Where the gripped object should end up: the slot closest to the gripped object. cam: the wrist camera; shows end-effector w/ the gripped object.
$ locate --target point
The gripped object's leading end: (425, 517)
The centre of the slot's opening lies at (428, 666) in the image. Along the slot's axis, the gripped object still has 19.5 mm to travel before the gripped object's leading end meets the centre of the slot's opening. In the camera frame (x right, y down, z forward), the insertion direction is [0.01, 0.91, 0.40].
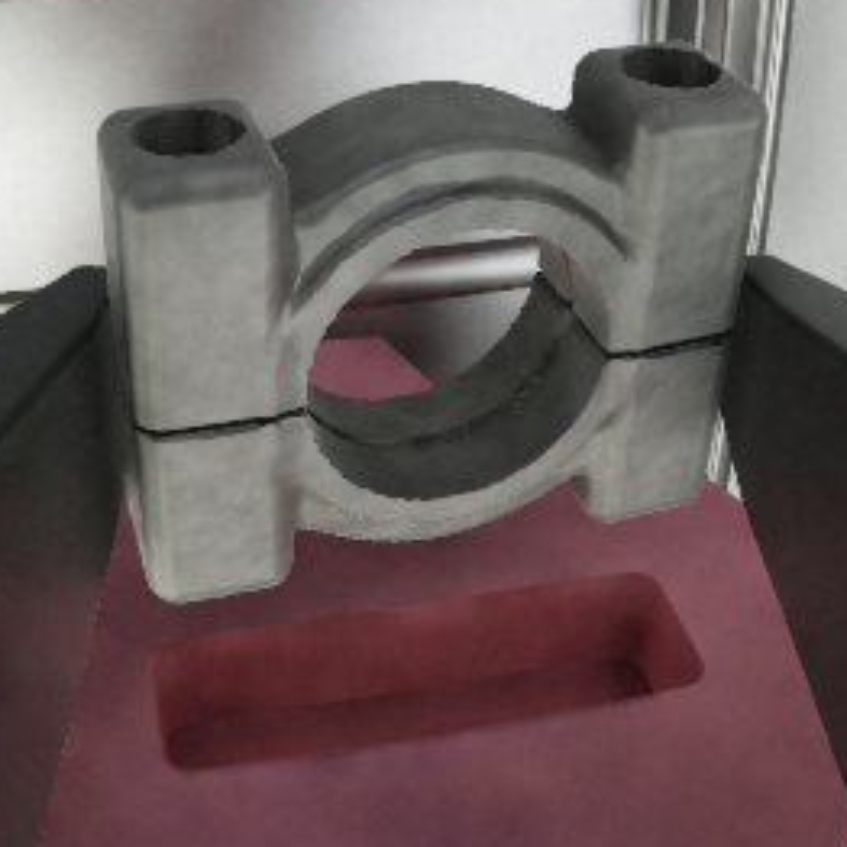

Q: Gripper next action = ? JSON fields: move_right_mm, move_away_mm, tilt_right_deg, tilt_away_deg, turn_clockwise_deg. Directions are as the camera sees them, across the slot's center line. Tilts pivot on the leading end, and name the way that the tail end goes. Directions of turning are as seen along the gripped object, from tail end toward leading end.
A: {"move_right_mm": 1.0, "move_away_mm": 0.6, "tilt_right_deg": -1, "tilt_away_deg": 0, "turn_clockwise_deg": 5}

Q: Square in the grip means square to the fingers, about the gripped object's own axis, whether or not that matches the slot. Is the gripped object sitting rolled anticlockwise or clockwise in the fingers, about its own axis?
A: anticlockwise

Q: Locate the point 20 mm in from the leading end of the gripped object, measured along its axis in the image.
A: (436, 322)

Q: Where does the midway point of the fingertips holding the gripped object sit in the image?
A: (403, 324)

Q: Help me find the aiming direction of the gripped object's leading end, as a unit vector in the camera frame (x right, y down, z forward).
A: [0.00, 0.91, 0.41]

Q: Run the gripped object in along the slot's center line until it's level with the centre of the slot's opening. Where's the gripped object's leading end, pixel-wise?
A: (417, 670)
